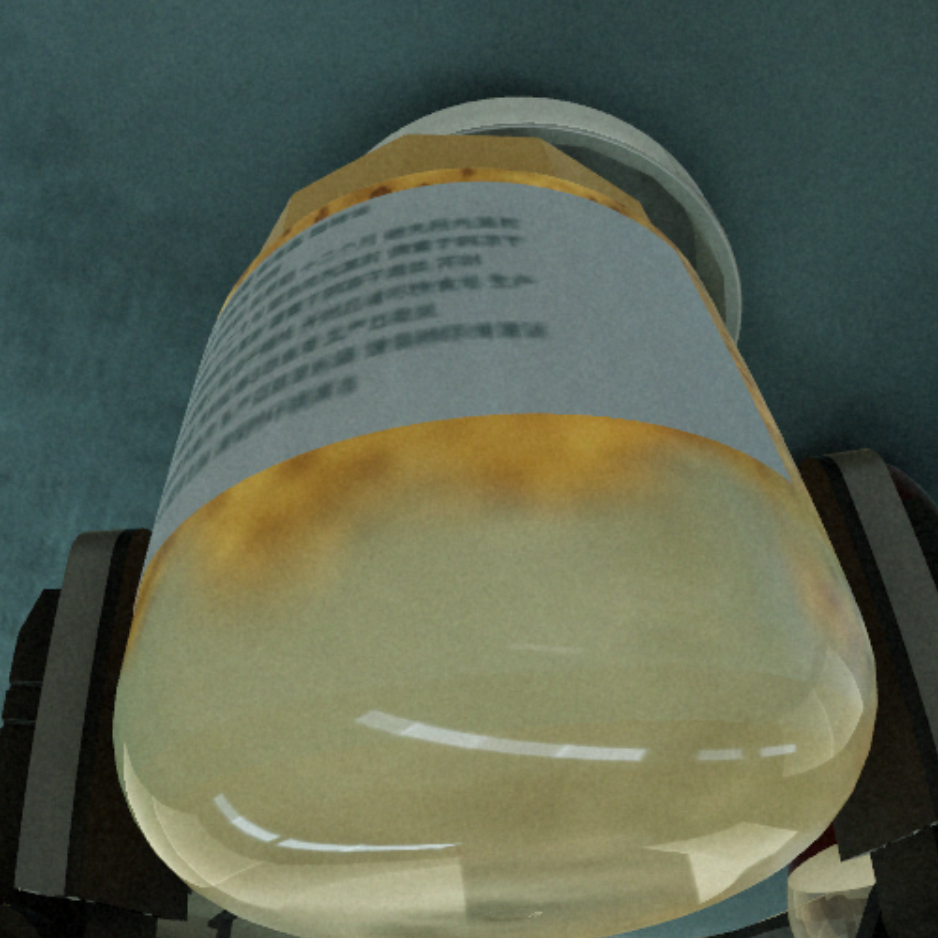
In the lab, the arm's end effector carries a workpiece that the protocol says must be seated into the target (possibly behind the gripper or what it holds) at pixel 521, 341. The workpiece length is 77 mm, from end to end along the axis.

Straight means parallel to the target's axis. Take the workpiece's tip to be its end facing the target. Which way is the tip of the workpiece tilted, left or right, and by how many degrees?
Left, 4 degrees
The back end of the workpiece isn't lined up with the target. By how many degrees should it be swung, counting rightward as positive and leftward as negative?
-4°
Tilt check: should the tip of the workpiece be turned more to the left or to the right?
right
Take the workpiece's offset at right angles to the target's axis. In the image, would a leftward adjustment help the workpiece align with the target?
No
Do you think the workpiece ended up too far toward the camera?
Yes
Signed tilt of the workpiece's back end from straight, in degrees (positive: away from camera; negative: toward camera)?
+2°
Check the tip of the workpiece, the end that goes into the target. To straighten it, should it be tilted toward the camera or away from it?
Away from it
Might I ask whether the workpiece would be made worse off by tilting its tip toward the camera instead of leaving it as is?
Yes
